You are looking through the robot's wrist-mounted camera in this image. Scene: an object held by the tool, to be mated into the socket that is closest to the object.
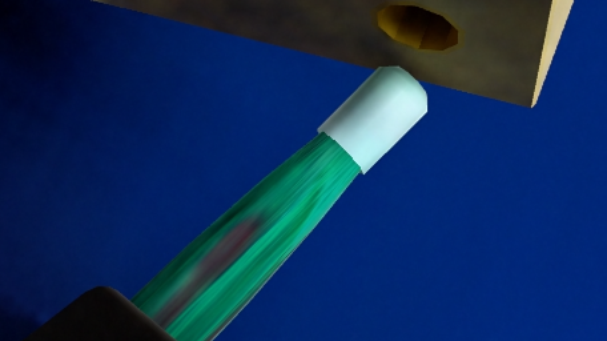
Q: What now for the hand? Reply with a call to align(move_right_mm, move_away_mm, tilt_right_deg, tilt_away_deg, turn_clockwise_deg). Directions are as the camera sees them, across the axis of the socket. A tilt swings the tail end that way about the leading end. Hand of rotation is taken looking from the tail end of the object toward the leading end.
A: align(-1.1, -5.1, 24, -10, 0)
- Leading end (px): [412, 80]
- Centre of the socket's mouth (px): [417, 28]
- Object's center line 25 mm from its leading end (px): [199, 291]
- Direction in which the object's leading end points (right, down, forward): [0.70, -0.70, -0.10]
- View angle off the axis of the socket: 63.0°
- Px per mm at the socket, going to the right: 12.9
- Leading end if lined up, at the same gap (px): [408, 49]
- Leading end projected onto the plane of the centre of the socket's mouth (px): [420, 59]
